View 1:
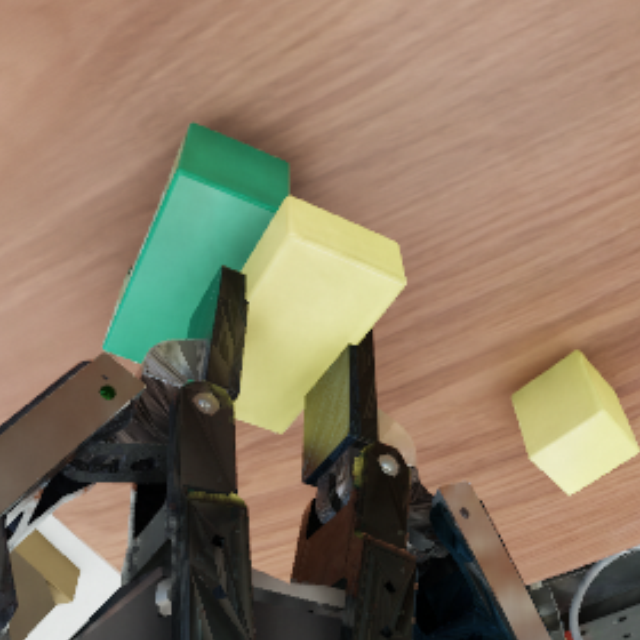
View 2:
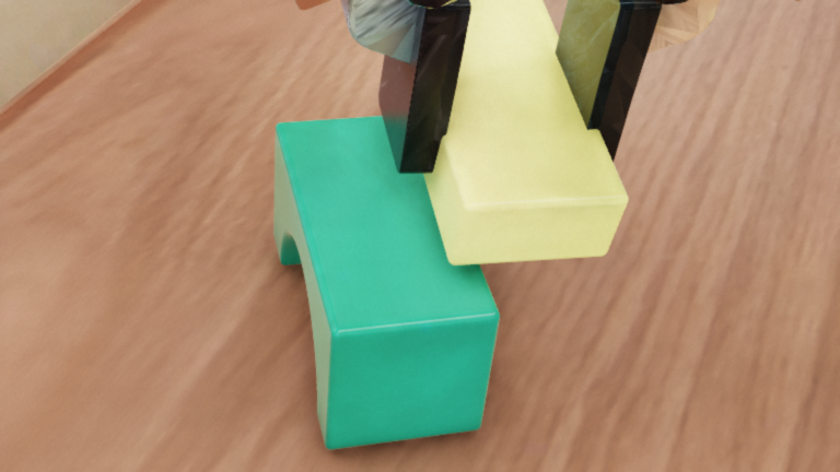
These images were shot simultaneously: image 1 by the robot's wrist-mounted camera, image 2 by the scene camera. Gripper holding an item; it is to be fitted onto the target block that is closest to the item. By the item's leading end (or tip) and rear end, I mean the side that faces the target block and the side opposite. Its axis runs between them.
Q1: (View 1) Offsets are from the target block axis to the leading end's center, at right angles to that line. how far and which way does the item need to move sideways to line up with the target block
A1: 24.6 mm left
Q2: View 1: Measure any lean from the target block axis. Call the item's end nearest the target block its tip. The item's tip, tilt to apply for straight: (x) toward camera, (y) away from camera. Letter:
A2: y
